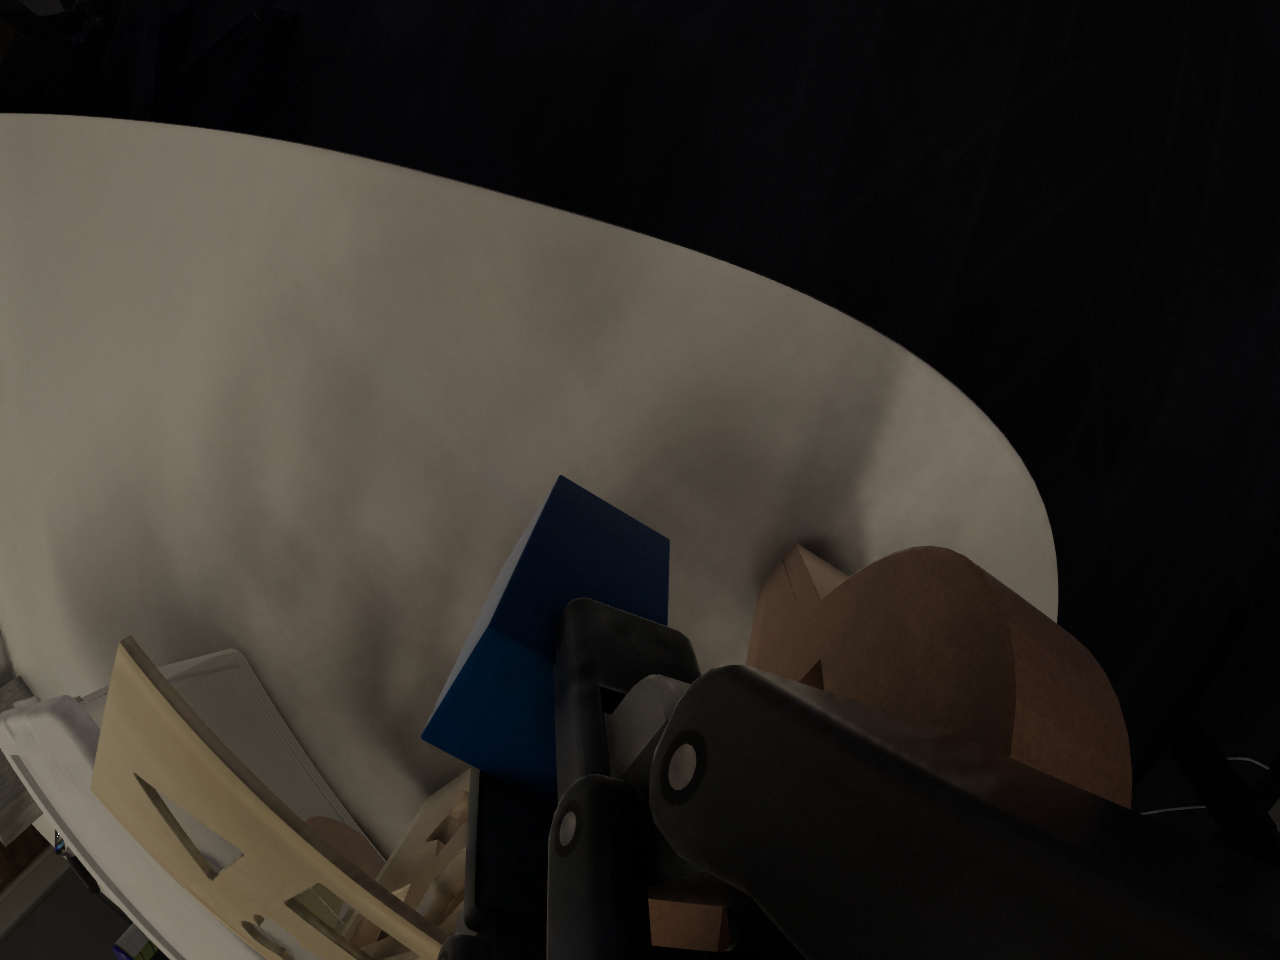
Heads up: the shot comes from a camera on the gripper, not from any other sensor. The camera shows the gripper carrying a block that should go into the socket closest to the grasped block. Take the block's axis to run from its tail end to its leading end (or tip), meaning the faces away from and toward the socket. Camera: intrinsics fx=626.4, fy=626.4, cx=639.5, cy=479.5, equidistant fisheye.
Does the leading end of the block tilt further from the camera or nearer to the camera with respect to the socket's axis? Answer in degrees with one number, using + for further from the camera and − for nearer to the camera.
8.1
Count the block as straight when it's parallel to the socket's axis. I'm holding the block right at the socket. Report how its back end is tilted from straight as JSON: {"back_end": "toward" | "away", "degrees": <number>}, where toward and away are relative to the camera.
{"back_end": "toward", "degrees": 8.1}
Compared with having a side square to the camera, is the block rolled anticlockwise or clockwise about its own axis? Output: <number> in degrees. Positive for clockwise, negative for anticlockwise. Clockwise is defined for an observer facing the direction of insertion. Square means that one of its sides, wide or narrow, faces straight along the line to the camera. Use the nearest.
35.3
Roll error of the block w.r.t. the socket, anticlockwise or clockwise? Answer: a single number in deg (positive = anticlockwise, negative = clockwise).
0.6
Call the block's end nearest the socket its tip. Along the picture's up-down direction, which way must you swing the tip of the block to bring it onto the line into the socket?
Downward
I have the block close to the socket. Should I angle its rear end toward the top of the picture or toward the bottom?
Top
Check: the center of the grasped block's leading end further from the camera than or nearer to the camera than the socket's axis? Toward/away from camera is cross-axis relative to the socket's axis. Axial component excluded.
Further
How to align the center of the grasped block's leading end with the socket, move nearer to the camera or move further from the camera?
Nearer
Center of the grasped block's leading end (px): x=628, y=661
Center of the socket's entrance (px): x=777, y=796
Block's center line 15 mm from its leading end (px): x=561, y=625
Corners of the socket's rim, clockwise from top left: x=820, y=658, x=841, y=878, x=716, y=959, x=739, y=745
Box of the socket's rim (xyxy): [716, 658, 841, 959]
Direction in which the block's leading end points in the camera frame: [0.84, 0.51, 0.15]
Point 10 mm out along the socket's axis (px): x=737, y=776
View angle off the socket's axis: 64.2°
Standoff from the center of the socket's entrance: 40.1 mm
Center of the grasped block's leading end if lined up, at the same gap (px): x=605, y=705
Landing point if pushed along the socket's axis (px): x=792, y=752
